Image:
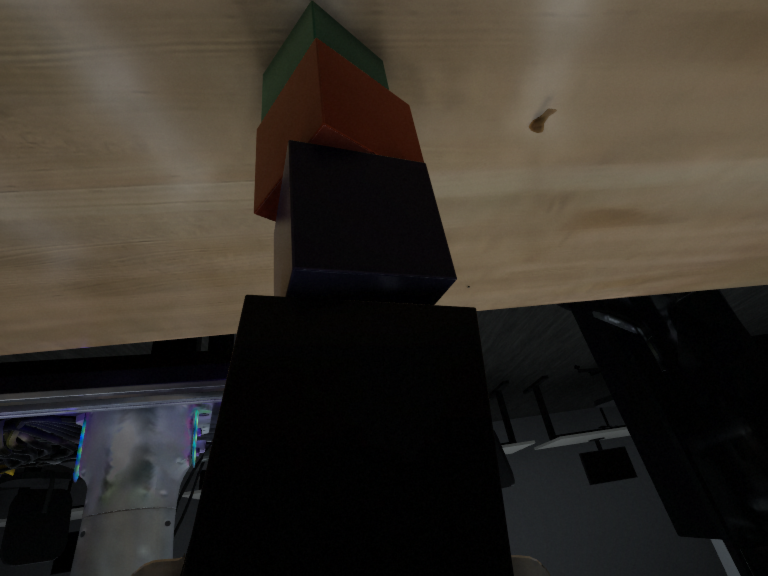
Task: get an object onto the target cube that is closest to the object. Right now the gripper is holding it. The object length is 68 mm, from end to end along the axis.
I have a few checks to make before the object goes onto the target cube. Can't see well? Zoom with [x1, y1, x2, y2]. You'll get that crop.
[120, 136, 560, 576]
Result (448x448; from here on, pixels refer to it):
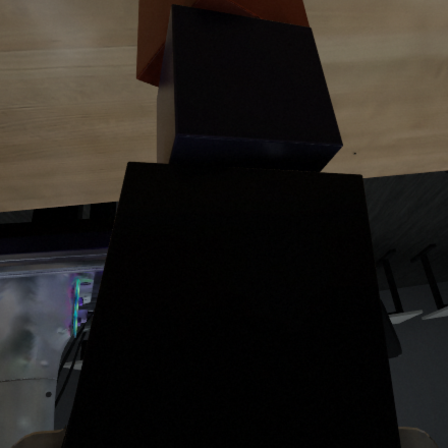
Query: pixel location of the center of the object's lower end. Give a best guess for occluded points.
(241, 215)
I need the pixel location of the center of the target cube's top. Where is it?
(242, 182)
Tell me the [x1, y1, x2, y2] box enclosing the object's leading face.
[127, 160, 363, 251]
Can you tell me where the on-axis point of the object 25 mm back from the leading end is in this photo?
(238, 289)
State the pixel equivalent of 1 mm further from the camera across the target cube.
1.4
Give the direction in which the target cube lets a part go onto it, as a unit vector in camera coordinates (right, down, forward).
[-0.14, -0.86, 0.49]
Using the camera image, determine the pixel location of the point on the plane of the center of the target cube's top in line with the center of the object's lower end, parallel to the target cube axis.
(239, 200)
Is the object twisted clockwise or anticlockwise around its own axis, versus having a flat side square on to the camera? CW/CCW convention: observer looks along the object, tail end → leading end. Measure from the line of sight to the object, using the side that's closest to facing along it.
Clockwise
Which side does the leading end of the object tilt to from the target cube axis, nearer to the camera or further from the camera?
Further
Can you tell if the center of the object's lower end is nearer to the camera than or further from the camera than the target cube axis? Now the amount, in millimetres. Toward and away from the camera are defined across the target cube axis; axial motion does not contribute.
14 mm further
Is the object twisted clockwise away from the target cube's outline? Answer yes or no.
No
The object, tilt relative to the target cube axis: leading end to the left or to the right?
Right
